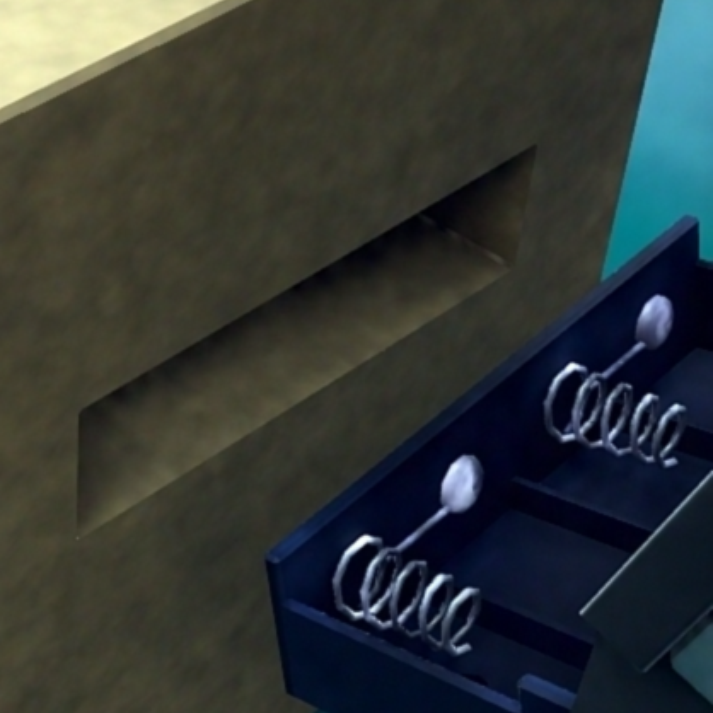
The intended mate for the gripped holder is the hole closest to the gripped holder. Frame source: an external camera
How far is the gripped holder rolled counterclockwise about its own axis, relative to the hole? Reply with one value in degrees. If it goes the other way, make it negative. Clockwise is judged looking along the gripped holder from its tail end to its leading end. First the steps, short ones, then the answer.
Across its leading end, its midline runs from (483, 367) to (494, 505)
Matched to the hole, that would run from (485, 365) to (492, 507)
So it's rolled about 2° counterclockwise
Answer: 2
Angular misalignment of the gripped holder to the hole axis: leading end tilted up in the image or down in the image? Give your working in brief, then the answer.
Leading end at (489, 438)
10 mm back along its center line: (586, 472)
If it were straight, that would be at (579, 494)
The difference has a component of 22.7 px up in the image
At about 11.45 px/mm, that's 22.7 / 11.45 = 2.0 mm
Its tail end leans asin(2.0 / 10) = 12° that way, so its leading end points down in the image
Answer: Down
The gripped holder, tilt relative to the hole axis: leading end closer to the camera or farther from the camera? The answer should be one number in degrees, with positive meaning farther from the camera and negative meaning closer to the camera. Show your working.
If it were straight, the gripped holder would be seen about 66° from end-on
It's seen about 60° from end-on
Its tail end leans 66 - 60 = 6° closer to the camera, so its leading end points farther from the camera
Answer: 6
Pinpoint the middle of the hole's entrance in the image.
(316, 333)
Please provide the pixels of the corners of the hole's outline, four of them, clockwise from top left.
(78, 411), (538, 142), (514, 268), (76, 540)
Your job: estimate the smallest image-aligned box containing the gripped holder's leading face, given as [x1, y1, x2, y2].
[254, 210, 681, 692]
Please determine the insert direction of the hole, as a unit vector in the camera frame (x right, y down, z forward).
[-0.60, -0.48, 0.63]
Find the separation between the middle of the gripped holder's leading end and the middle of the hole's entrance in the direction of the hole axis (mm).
21.1
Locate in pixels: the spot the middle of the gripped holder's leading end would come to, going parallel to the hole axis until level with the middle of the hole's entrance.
(316, 329)
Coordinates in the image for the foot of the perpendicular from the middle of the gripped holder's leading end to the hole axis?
(489, 441)
